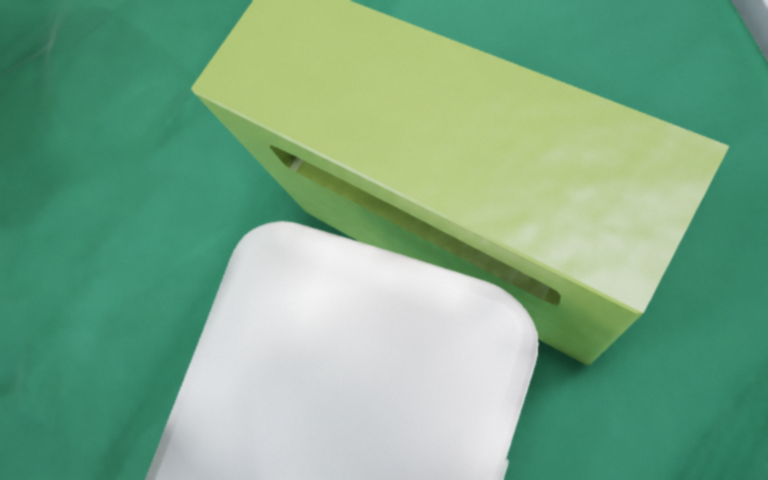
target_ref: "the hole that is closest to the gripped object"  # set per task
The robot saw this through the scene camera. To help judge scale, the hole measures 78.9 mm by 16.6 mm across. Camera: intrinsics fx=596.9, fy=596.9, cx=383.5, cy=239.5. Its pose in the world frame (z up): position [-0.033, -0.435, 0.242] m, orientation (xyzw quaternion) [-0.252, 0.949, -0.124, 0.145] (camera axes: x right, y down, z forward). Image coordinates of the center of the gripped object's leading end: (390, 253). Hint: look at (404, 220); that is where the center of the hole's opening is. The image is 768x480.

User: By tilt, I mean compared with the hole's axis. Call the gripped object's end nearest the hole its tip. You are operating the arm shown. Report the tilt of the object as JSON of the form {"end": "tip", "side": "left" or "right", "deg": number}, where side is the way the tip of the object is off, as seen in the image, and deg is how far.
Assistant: {"end": "tip", "side": "left", "deg": 12}

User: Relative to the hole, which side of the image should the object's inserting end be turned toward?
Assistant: Right

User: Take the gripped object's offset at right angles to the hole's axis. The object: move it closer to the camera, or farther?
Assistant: Farther

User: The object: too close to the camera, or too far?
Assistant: Too close

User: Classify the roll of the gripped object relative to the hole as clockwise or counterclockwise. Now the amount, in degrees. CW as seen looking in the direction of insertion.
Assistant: counterclockwise, 2°

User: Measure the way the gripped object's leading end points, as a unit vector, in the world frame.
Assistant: [0.19, -0.98, 0.09]

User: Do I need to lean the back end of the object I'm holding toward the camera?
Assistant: Yes.

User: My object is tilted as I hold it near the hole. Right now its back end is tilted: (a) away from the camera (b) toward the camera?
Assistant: a

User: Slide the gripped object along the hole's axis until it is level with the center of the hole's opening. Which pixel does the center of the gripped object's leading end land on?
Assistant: (410, 220)

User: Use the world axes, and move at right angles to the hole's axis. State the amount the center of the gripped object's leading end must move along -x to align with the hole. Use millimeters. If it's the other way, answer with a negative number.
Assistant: -2

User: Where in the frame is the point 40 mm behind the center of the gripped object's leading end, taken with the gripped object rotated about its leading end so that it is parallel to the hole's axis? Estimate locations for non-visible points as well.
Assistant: (296, 408)

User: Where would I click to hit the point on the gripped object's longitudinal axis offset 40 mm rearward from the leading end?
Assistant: (331, 424)

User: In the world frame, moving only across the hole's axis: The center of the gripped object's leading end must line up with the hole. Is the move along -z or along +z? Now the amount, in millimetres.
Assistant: -z, 3 mm

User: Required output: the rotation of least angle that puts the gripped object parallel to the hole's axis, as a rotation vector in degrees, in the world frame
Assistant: [5, 0, -11]

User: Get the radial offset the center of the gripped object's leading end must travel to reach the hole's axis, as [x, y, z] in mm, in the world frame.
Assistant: [2.2, 0.0, -2.7]

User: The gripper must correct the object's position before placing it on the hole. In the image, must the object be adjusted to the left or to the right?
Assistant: To the left

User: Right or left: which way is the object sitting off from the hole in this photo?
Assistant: right

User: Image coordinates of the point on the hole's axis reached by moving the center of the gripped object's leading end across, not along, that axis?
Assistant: (385, 252)

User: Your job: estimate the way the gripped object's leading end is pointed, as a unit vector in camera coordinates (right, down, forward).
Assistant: [0.33, -0.94, 0.14]
